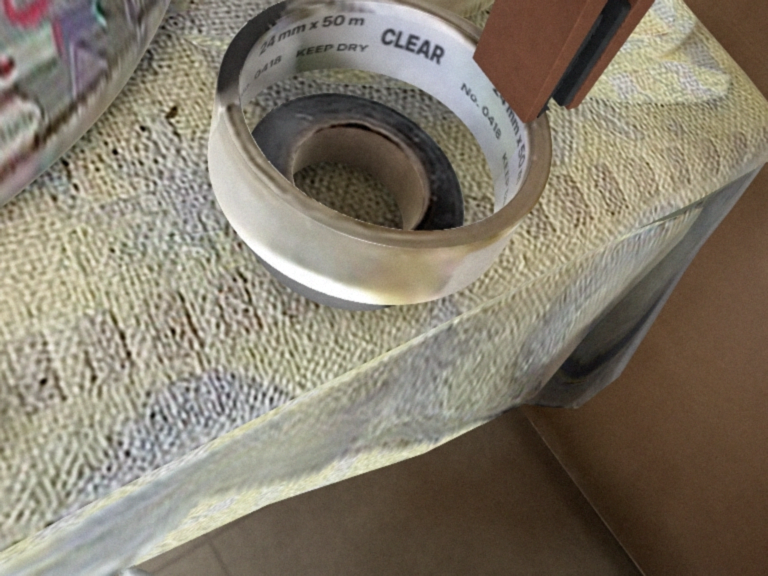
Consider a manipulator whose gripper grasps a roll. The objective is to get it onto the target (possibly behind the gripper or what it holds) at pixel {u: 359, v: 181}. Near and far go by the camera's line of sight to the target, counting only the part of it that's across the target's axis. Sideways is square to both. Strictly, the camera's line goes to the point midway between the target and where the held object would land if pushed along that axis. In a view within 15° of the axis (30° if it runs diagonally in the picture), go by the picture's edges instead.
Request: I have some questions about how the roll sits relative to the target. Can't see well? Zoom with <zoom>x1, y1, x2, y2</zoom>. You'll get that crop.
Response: <zoom>170, 0, 580, 410</zoom>
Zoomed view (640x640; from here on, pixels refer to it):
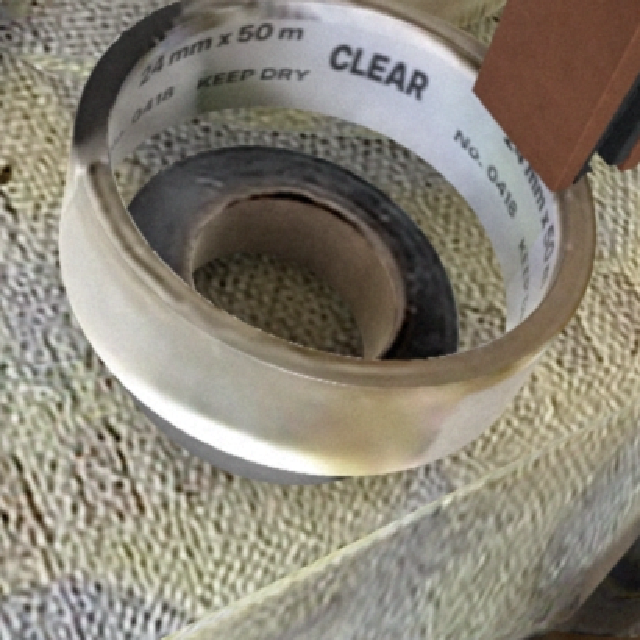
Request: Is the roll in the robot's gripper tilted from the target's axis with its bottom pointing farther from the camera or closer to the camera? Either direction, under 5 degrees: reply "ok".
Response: ok
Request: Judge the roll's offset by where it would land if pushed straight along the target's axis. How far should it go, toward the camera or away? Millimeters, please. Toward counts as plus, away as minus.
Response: +1 mm
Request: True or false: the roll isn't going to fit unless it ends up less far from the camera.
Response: True
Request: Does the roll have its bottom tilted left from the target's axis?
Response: No
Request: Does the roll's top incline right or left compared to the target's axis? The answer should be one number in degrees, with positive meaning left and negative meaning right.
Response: 3
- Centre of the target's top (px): (295, 283)
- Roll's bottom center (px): (308, 262)
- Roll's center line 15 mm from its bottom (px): (329, 210)
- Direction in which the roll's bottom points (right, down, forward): [-0.27, 0.50, 0.82]
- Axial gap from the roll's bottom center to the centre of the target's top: 7 mm
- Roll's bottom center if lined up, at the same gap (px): (305, 264)
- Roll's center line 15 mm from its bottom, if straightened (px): (331, 214)
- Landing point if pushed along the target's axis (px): (298, 281)
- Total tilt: 4 degrees
